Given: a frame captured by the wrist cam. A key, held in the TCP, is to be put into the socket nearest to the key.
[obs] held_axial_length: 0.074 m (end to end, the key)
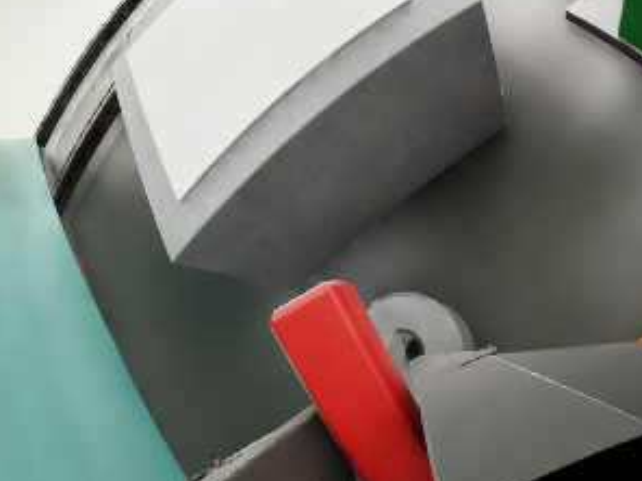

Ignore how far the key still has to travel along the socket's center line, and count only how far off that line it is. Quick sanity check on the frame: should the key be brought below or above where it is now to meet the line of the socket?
Below
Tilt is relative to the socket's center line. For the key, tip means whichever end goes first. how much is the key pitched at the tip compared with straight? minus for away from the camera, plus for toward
-16°
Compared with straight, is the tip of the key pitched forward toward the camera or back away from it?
The tip is pitched back away from the camera.
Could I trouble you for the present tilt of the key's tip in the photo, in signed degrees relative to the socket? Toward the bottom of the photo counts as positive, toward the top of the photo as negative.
-10°
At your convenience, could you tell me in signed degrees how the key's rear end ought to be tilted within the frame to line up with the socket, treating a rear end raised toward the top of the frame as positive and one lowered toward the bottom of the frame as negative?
+10°
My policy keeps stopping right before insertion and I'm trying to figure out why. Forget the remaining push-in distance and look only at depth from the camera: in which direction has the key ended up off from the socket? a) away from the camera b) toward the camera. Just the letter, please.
a
